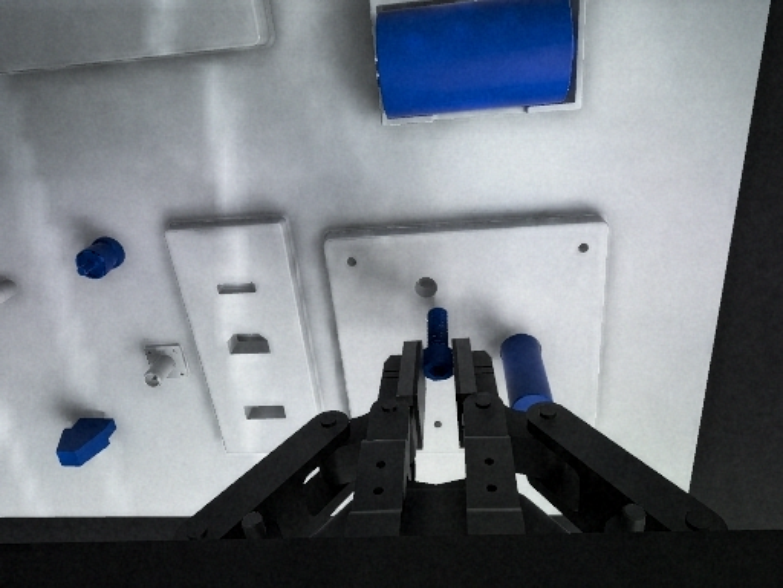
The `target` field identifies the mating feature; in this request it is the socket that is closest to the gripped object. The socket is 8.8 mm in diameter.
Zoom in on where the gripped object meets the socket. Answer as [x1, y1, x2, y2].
[350, 220, 510, 380]
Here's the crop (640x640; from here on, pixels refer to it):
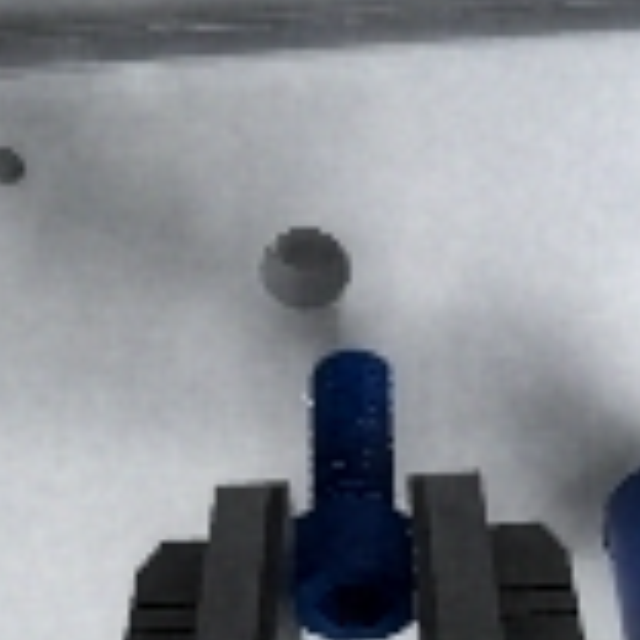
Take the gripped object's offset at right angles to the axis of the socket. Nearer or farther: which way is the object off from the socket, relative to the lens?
Farther
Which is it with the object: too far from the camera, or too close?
Too far from the camera, 8.4 mm.
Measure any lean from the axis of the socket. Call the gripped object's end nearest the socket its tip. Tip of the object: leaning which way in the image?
Left
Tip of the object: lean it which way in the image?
Right
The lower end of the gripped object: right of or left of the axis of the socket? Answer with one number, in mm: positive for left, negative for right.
-5.2
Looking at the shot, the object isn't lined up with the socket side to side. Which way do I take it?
Left
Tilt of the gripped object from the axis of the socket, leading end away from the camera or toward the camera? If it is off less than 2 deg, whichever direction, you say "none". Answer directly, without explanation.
toward
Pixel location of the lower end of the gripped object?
(350, 373)
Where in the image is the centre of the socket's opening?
(304, 270)
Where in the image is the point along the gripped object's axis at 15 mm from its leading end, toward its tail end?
(352, 492)
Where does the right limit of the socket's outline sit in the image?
(348, 272)
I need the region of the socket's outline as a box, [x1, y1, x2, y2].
[259, 229, 348, 309]
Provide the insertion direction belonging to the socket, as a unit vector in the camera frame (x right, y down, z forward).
[0.09, -0.44, 0.89]
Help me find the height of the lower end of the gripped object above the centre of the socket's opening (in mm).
5.8 mm
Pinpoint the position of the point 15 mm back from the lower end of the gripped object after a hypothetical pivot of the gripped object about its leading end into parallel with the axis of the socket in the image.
(348, 448)
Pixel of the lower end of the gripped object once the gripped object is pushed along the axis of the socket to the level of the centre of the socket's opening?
(351, 346)
